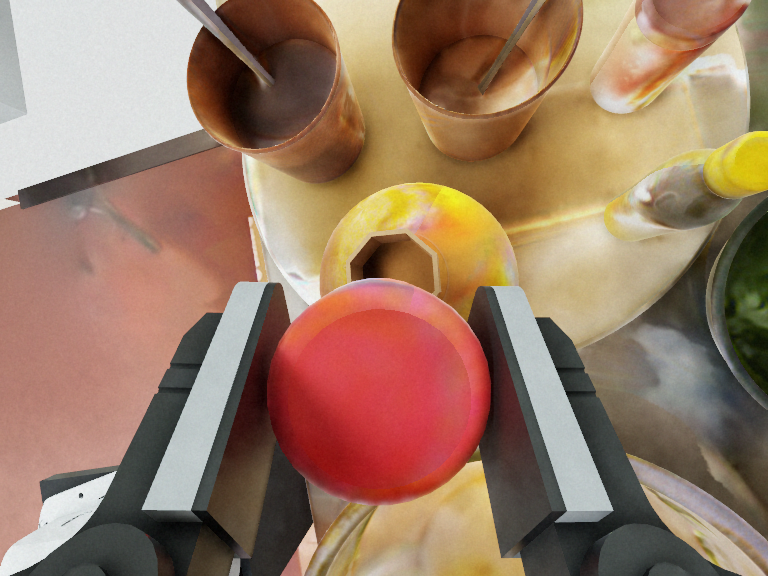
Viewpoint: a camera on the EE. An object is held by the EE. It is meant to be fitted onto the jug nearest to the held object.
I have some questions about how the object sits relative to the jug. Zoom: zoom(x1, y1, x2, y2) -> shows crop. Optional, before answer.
zoom(210, 80, 620, 490)
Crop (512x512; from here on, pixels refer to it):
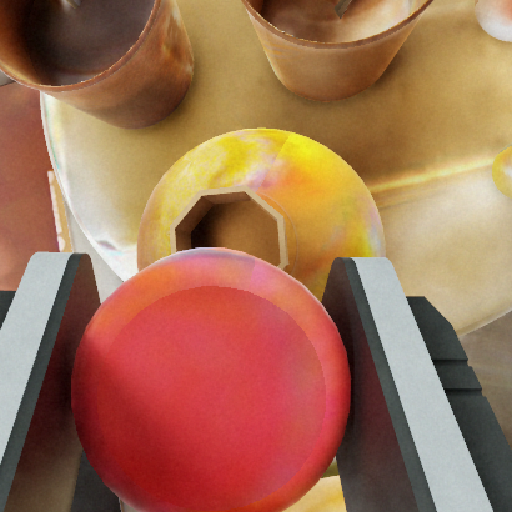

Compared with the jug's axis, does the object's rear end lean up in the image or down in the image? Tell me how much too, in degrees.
down, 4 degrees

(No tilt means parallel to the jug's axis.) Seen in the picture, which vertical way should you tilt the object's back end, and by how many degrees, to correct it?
Up, 4°

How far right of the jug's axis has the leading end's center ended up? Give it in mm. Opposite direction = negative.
3.2

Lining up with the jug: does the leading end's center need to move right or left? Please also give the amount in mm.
left, 3.2 mm

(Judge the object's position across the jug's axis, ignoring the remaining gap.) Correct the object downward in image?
No

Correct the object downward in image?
No

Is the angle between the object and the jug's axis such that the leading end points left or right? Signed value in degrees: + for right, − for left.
-12

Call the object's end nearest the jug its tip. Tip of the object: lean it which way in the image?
Right

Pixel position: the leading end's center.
(210,353)

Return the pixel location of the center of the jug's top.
(226,245)

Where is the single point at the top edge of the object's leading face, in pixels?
(210,246)

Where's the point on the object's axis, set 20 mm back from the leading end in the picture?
(212,394)

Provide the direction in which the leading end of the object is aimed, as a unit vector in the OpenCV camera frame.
[-0.03, -0.06, 1.00]

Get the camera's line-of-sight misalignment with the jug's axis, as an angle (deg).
10 degrees

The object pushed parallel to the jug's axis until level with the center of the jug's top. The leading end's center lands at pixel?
(240,326)

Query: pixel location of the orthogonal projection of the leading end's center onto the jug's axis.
(191,236)
